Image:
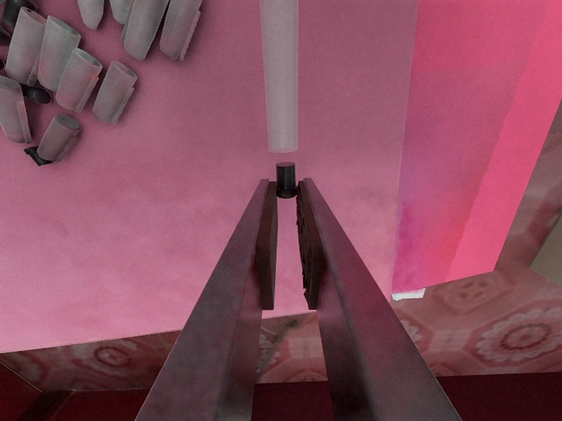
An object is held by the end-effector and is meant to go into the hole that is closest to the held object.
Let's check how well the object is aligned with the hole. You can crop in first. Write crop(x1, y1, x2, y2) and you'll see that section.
crop(240, 110, 340, 210)
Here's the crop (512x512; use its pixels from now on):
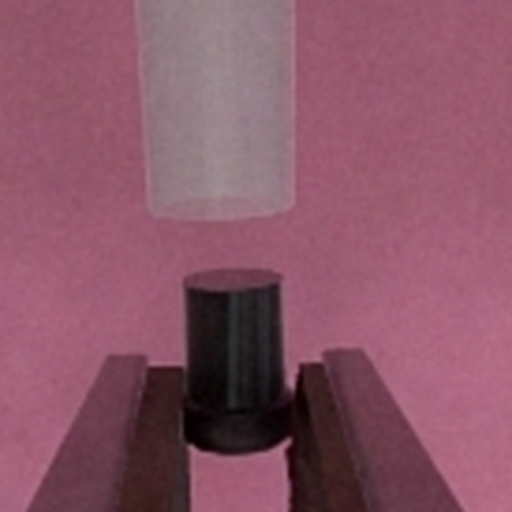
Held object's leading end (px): [232, 278]
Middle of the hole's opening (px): [220, 206]
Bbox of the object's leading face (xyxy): [181, 267, 283, 290]
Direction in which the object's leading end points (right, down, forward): [-0.05, -0.89, -0.45]
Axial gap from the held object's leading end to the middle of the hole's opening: 0.005 m
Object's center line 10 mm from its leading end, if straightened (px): [235, 413]
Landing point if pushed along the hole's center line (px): [230, 202]
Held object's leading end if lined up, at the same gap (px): [222, 284]
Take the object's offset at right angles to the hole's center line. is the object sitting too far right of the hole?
yes
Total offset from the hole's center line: 0.002 m
